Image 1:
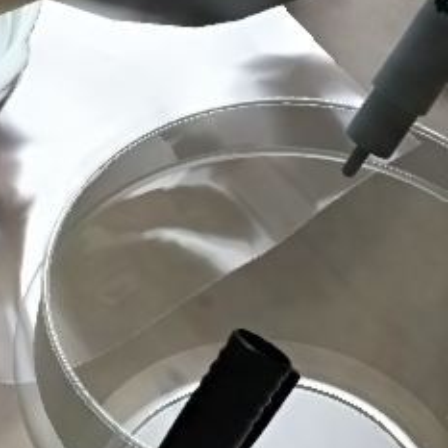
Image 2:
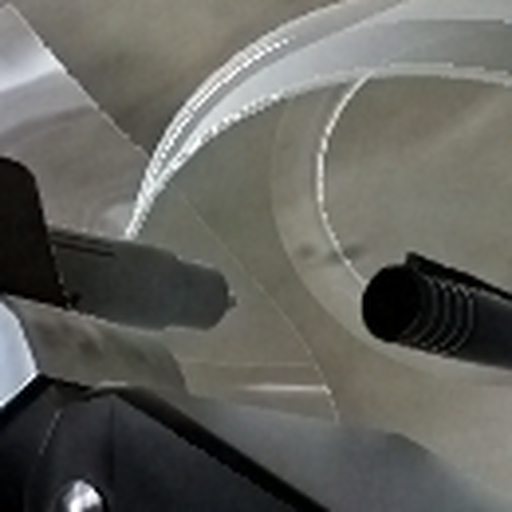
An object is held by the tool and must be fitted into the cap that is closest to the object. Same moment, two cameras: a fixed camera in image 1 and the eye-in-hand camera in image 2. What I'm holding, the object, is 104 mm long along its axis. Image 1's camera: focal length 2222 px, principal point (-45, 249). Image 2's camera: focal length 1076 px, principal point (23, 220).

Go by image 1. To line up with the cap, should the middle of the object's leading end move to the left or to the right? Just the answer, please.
Right
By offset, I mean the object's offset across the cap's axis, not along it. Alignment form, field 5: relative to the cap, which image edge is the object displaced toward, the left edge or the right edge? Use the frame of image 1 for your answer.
Left edge
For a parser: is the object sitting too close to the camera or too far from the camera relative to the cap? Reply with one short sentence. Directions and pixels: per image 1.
It is too close to the camera.
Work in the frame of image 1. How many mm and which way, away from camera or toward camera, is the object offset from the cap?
5 mm toward the camera.
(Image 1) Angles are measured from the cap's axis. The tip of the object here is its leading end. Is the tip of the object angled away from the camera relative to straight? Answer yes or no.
yes
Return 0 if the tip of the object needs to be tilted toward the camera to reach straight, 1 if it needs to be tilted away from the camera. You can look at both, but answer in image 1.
0
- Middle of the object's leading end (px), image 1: (345, 176)
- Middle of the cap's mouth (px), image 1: (264, 347)
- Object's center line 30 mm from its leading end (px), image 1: (442, 34)
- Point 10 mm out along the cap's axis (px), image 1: (294, 301)
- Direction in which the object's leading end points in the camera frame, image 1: [-0.47, 0.78, 0.41]
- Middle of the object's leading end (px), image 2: (234, 302)
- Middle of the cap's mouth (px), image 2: (391, 302)
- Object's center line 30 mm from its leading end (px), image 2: (80, 276)
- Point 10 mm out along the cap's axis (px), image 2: (348, 290)
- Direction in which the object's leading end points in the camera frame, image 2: [0.74, 0.15, 0.65]
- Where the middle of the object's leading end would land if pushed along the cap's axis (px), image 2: (394, 344)
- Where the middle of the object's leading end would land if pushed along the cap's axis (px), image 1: (238, 337)
